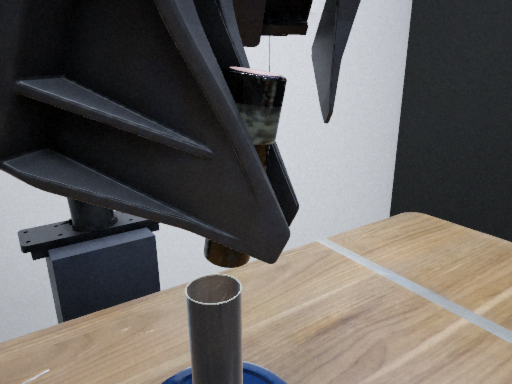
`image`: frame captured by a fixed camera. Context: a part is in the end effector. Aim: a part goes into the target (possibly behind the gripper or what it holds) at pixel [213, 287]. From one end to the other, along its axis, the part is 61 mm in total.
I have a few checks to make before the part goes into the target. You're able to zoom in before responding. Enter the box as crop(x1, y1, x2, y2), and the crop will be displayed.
crop(120, 70, 380, 330)
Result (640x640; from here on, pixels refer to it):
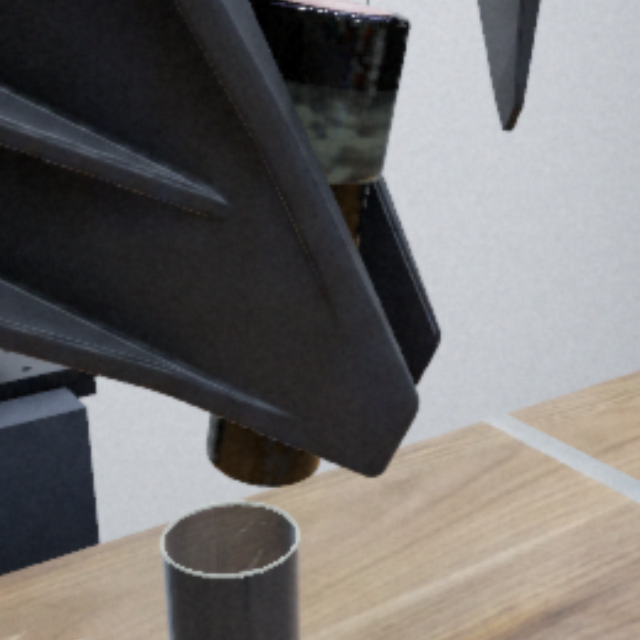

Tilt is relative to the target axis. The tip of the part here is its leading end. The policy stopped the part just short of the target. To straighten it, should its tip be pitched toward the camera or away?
Its tip should be pitched toward the camera.

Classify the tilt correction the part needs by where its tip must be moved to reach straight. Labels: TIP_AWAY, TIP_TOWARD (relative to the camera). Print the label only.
TIP_TOWARD

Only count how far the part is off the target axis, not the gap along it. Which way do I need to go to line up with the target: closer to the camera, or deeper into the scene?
Closer to the camera.

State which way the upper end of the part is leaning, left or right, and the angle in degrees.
Right, 9 degrees
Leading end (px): (262, 455)
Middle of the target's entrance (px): (230, 535)
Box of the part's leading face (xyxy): [205, 425, 319, 489]
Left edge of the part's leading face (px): (205, 451)
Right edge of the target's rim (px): (296, 531)
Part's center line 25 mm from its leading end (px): (288, 289)
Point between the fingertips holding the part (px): (414, 397)
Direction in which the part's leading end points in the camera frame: [-0.16, 0.91, 0.38]
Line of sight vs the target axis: 59°
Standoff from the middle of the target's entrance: 9.5 mm
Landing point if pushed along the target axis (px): (265, 516)
